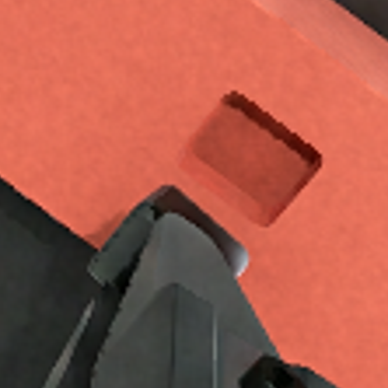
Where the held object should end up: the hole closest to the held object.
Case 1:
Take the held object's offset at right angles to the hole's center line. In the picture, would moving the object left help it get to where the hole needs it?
No

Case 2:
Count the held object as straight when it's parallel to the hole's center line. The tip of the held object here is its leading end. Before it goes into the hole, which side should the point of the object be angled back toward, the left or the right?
It should be angled back toward the left.

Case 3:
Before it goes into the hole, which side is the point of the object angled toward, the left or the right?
It's angled toward the right.

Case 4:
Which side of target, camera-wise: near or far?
Far.
